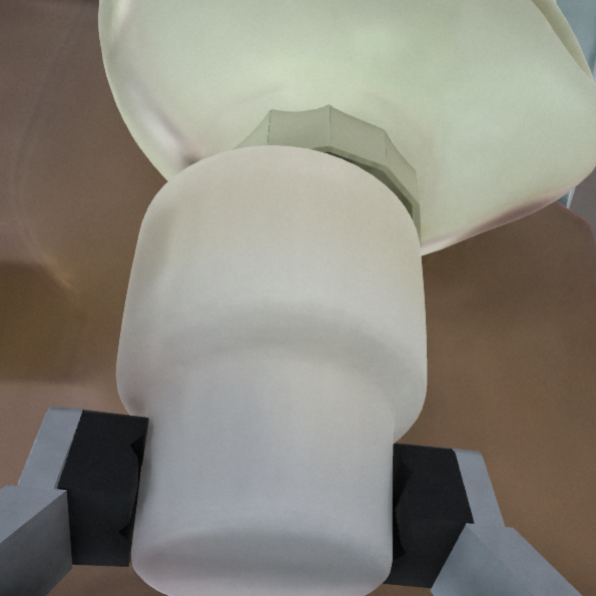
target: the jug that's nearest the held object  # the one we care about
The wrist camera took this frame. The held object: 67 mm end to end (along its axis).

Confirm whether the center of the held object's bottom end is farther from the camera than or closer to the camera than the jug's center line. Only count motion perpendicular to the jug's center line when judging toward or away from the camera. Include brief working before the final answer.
Leading end at (281, 259), jug at (316, 236)
Gap along the axis ≈ 18.5 mm
Pushed straight on, it lands at (285, 200)
Its miss has a component of 34.3 px closer to the camera
Scale that way ≈ 3.25 px/mm
Offset = 34.3 / 3.25 = 10.6 mm
=> closer
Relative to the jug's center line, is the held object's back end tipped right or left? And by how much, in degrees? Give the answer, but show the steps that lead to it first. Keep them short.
Leading end at (281, 259)
50 mm back along its center line: (268, 474)
If it were straight, that would be at (267, 476)
The difference has a component of 1.4 px right
At about 6.05 px/mm, that's 1.4 / 6.05 = 0.2 mm
Its back end leans asin(0.2 / 50) = 0° that way
=> 0°
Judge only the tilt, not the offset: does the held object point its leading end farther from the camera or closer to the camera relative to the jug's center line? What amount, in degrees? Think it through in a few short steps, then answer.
Leading end at (281, 259)
50 mm back along its center line: (268, 474)
If it were straight, that would be at (267, 476)
The difference has a component of 2.4 px closer to the camera
At about 2.68 px/mm, that's 2.4 / 2.68 = 0.9 mm
Its back end leans asin(0.9 / 50) = 1° that way, so its leading end points farther from the camera
=> 1° farther
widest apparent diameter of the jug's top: 215 px
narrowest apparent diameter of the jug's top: 160 px
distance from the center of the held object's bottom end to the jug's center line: 12.9 mm
